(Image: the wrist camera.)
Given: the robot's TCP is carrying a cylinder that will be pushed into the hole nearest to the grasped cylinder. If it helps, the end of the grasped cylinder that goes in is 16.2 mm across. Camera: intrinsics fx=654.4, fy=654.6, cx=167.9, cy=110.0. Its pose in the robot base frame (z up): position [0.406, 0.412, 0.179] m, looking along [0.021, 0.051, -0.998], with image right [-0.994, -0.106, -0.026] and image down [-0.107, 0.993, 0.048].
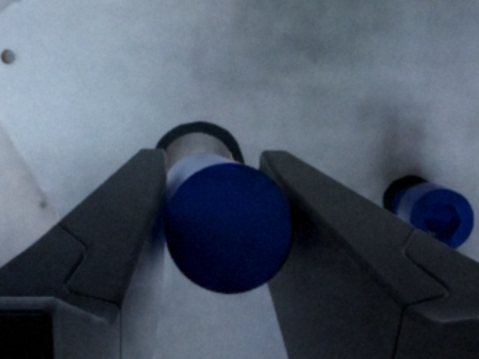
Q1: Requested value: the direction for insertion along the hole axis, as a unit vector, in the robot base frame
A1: [0.00, 0.00, -1.00]
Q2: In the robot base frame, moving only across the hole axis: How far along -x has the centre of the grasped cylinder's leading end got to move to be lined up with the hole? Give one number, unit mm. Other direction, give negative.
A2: -1.0
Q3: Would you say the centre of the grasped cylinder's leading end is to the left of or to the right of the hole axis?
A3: right
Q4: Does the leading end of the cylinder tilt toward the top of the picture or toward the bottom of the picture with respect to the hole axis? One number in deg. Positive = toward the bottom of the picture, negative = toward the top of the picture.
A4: +5.1
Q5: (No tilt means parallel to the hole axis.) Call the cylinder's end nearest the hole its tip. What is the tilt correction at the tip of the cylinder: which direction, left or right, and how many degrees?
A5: Right, 2.1°
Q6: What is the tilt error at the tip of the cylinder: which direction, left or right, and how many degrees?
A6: Left, 2.1°
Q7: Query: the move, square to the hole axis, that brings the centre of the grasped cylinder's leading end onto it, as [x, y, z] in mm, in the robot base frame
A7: [1.0, -1.7, 0.0]
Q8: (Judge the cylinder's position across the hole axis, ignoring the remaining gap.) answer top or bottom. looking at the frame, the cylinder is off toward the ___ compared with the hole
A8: bottom
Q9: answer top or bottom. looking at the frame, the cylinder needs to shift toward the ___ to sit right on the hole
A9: top
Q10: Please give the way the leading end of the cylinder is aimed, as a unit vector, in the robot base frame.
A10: [0.03, 0.09, -1.00]
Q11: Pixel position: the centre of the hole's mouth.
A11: (197, 169)
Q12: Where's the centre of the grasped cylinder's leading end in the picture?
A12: (203, 192)
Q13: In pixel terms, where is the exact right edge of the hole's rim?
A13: (234, 170)
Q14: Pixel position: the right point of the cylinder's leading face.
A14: (243, 192)
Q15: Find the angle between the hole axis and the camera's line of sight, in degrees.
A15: 8.0
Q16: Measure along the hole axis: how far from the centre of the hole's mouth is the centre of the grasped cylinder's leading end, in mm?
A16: Unclear when looking along the axis: roughly 17 to 34 mm. A side view would settle it.
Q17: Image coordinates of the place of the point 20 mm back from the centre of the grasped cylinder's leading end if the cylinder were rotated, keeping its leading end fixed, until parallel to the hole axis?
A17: (206, 213)
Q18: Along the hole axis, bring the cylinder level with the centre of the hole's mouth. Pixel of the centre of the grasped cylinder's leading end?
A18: (200, 177)
